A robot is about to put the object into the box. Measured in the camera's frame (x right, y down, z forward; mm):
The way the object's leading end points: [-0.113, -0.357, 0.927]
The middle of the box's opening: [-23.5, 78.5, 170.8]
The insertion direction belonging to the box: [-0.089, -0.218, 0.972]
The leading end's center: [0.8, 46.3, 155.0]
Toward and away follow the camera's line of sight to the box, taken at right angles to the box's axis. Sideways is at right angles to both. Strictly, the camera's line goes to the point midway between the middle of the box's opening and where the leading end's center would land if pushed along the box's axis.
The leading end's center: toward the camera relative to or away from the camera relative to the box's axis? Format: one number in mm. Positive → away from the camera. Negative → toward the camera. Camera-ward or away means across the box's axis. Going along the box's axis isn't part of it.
-34.5
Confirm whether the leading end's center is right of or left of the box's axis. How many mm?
Right, 24.1 mm
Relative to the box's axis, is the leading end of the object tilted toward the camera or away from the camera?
Toward
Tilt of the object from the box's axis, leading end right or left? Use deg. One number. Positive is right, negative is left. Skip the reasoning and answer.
-1
